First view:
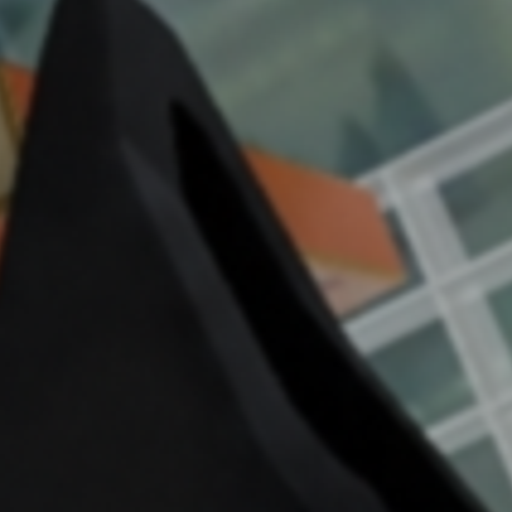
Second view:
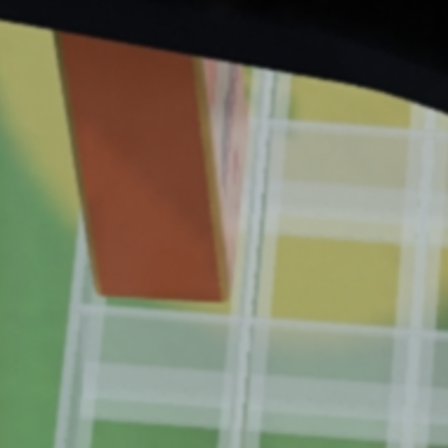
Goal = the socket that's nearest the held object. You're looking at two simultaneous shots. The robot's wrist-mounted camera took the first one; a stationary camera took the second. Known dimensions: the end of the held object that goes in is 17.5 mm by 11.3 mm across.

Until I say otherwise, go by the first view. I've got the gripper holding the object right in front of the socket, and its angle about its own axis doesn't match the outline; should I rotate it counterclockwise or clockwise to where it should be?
Rotate it 2° counterclockwise.

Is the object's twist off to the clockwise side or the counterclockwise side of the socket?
clockwise

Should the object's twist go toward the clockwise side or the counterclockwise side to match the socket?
counterclockwise

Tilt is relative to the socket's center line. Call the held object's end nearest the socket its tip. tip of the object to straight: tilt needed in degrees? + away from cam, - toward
+6°

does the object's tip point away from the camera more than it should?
no
